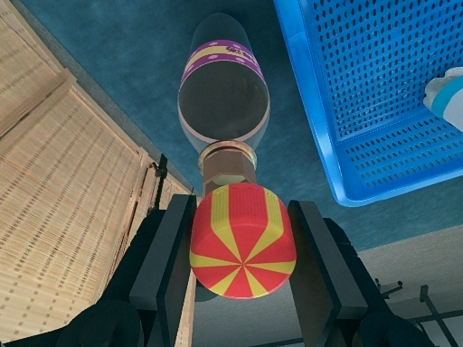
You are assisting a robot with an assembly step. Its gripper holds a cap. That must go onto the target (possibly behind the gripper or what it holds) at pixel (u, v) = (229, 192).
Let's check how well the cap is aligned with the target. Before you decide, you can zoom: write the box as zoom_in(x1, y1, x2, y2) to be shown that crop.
zoom_in(90, 77, 360, 347)
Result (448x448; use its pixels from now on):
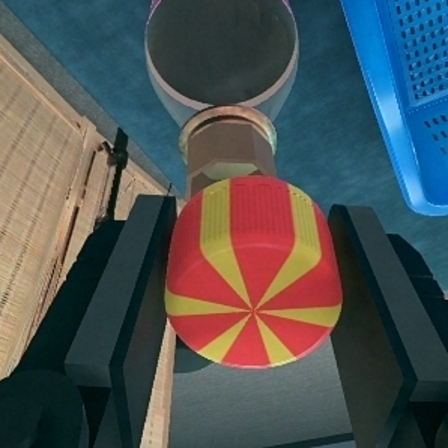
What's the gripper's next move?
Swing the cap's back end 2 degrees right and 20 degrees to the far side, pivoting on its leading end. Move the cap 4 mm left and 13 mm to the far side. Then slide it straight on.
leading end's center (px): (250, 244)
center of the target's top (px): (230, 191)
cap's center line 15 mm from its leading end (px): (252, 297)
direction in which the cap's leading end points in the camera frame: [0.01, -0.41, 0.91]
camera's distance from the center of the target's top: 10.9 cm
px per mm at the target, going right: 3.7
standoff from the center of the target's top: 26 mm
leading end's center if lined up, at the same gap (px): (235, 277)
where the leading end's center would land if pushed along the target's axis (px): (242, 156)
